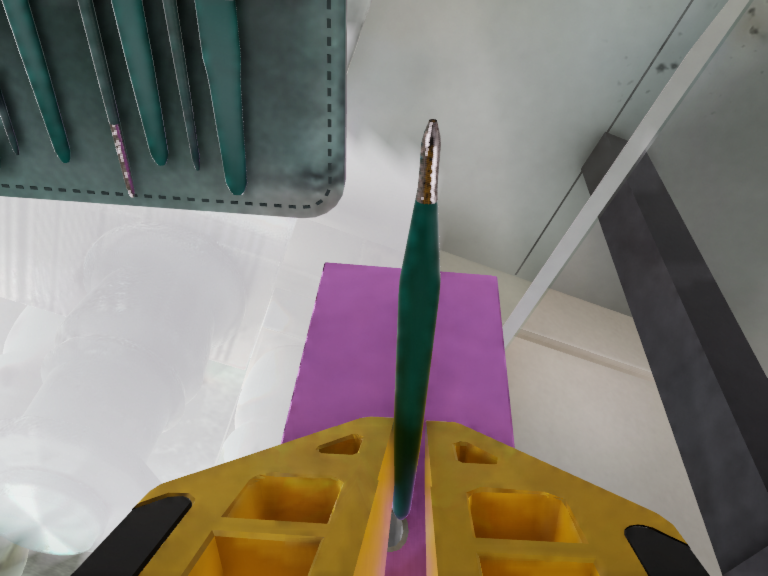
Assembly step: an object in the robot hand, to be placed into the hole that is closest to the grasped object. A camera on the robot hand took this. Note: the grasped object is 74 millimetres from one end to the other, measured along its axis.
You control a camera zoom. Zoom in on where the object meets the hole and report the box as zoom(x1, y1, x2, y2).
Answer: zoom(290, 356, 510, 576)
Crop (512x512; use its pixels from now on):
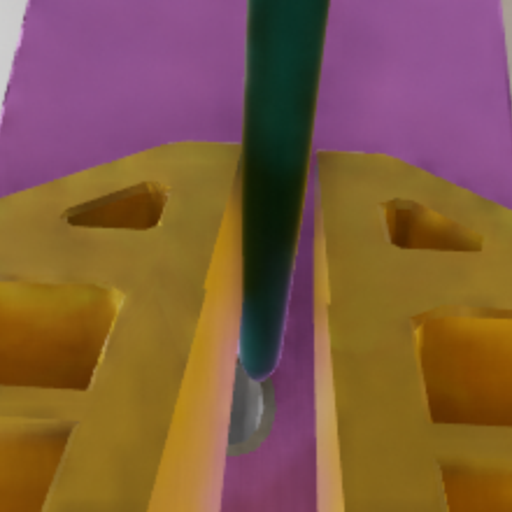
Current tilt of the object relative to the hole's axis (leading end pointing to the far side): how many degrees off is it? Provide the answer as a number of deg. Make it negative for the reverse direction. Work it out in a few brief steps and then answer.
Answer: If it were straight, the object would be seen about 31° from end-on
It's seen about 30° from end-on
Its rear end leans 31 - 30 = 1° to the near side, so its leading end points to the far side
Answer: 1
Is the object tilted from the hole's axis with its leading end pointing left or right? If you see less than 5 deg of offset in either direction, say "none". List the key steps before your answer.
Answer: Leading end at (258, 373)
30 mm back along its center line: (279, 116)
If it were straight, that would be at (287, 107)
The difference has a component of 7.0 px left
At about 16.29 px/mm, that's 7.0 / 16.29 = 0.4 mm
Its rear end leans asin(0.4 / 30) = 1° that way, so its leading end points right
Answer: none
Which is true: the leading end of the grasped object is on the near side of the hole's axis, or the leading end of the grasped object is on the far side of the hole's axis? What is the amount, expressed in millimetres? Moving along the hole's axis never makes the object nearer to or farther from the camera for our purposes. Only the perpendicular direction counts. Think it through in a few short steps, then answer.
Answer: Leading end at (258, 373), hole at (207, 400)
Gap along the axis ≈ 8.1 mm
Pushed straight in, it lands at (251, 430)
Its miss has a component of 25.1 px to the near side
Scale that way ≈ 11.84 px/mm
Offset = 25.1 / 11.84 = 2.1 mm
Answer: 2.1 mm to the near side
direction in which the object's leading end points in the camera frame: [-0.03, 0.76, 0.65]
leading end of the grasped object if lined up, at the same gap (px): (211, 342)
